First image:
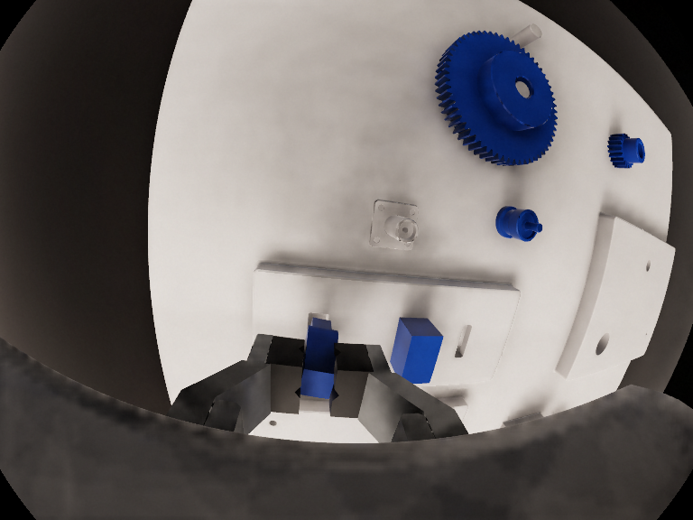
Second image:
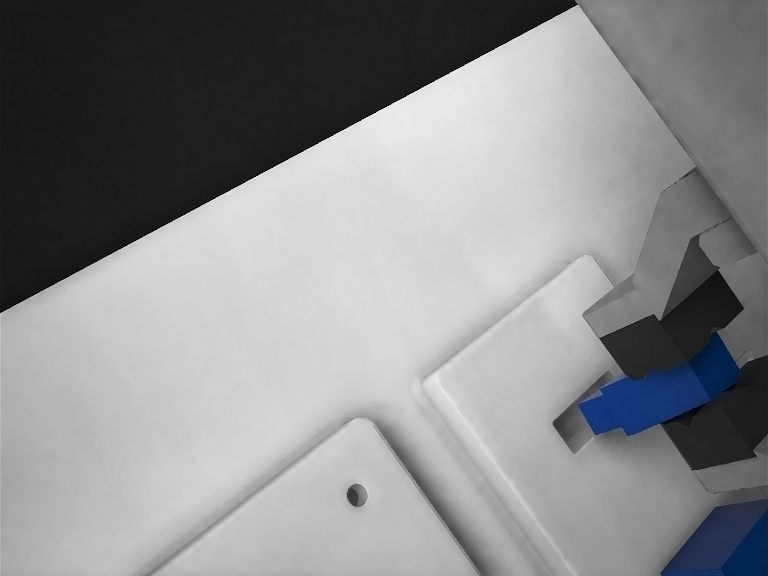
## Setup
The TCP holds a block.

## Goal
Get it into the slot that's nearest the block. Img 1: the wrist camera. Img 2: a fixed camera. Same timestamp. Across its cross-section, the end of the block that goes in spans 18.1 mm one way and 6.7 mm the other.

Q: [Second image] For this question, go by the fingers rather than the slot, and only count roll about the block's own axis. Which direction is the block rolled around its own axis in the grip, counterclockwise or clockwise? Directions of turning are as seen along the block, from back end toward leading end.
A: clockwise
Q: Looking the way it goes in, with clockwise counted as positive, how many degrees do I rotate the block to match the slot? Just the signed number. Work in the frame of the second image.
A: -7
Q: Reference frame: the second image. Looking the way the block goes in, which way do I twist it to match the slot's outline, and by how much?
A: Counterclockwise, 7°
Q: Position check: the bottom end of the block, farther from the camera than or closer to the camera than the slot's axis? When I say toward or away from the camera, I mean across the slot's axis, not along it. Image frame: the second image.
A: farther
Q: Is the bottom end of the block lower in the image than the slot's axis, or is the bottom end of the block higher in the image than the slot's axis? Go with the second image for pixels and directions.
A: higher
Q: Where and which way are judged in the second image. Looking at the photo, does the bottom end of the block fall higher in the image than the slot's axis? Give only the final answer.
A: yes
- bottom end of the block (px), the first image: (316, 340)
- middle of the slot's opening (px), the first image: (316, 336)
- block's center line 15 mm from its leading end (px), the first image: (316, 363)
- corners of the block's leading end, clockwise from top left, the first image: (312, 317), (331, 320), (320, 362), (303, 359)
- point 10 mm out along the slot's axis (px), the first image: (316, 349)
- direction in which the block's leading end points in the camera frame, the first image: [-0.10, -0.23, 0.97]
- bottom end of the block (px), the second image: (617, 398)
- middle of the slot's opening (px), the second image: (592, 410)
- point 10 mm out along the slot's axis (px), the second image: (625, 399)
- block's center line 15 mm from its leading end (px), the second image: (669, 380)
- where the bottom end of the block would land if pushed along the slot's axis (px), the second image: (596, 405)
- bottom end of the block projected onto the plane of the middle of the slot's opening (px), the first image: (316, 332)
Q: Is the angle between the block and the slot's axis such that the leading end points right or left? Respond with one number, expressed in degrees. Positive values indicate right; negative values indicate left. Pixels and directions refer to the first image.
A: 0
